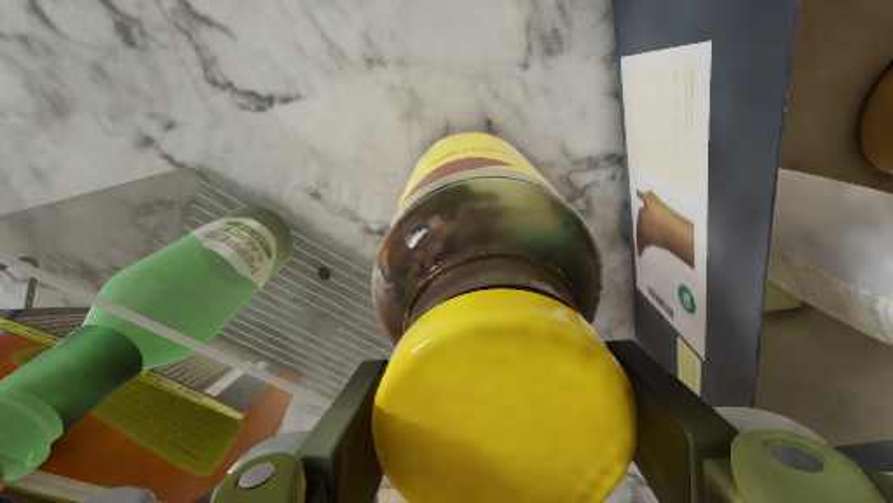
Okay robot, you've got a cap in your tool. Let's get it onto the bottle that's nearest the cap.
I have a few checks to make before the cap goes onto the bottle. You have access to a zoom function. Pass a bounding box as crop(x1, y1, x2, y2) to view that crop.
crop(320, 143, 680, 503)
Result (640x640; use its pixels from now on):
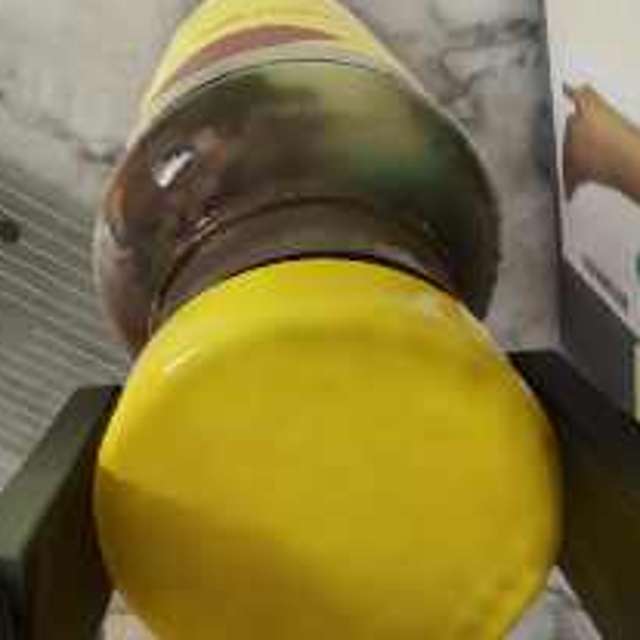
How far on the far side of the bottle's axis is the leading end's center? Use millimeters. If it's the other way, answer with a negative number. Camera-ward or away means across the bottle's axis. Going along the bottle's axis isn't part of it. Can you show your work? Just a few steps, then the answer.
Leading end at (315, 447), bottle at (314, 395)
Gap along the axis ≈ 6.5 mm
Pushed straight on, it lands at (310, 412)
Its miss has a component of 16.0 px to the far side
Scale that way ≈ 5.1 px/mm
Offset = 16.0 / 5.1 = 3.1 mm
Final answer: 3.1
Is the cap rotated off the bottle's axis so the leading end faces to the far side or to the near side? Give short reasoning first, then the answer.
If it were straight, the cap would be seen about 48° from end-on
It's seen about 38° from end-on
Its tail end leans 48 - 38 = 10° to the near side, so its leading end points to the far side
Final answer: far side
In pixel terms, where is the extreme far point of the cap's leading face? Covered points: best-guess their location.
(339, 607)
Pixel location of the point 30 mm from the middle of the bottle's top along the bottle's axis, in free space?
(347, 606)
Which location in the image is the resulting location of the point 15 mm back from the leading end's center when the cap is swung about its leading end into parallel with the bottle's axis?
(330, 549)
